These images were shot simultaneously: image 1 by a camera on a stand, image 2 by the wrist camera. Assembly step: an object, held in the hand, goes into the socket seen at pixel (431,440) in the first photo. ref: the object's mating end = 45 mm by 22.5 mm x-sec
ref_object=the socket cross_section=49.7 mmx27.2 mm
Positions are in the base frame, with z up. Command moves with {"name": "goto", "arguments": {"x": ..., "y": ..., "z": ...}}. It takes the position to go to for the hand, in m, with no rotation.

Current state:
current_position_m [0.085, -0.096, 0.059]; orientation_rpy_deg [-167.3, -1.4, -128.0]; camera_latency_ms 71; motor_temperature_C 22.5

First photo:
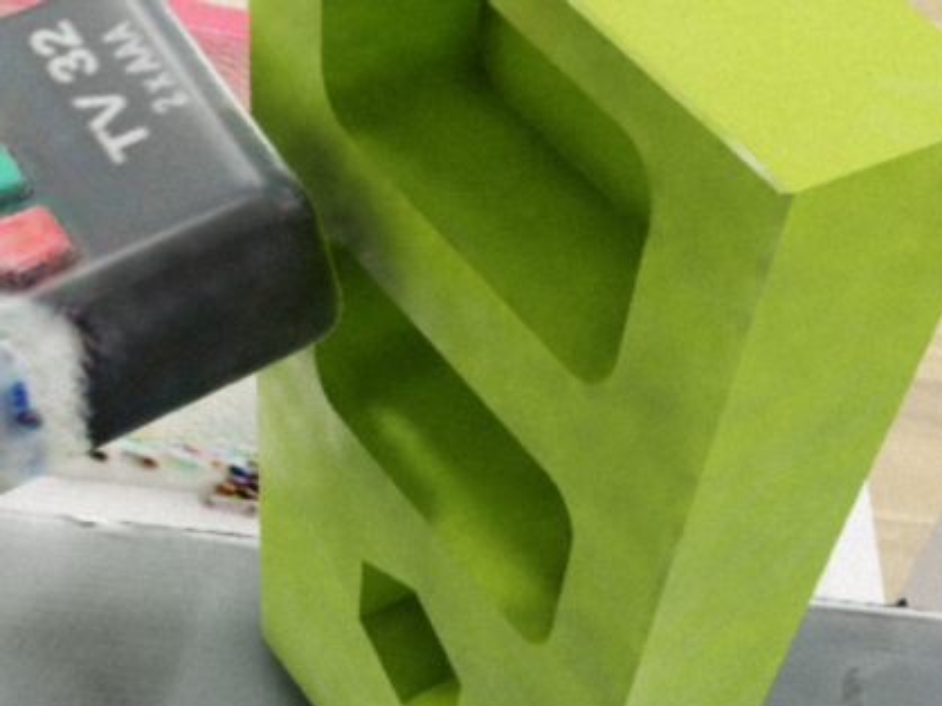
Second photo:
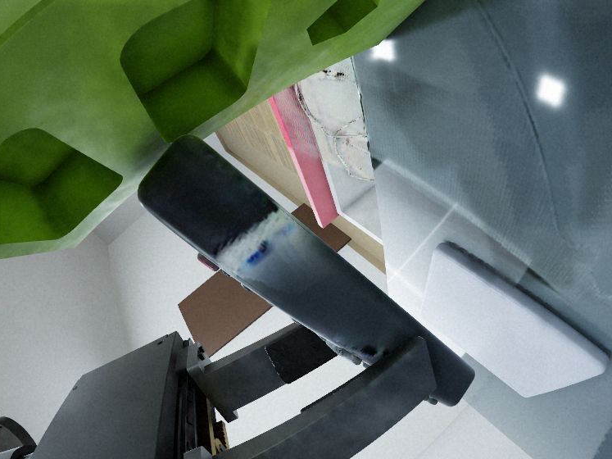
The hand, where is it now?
[0.085, -0.096, 0.059]
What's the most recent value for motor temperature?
22.5 C
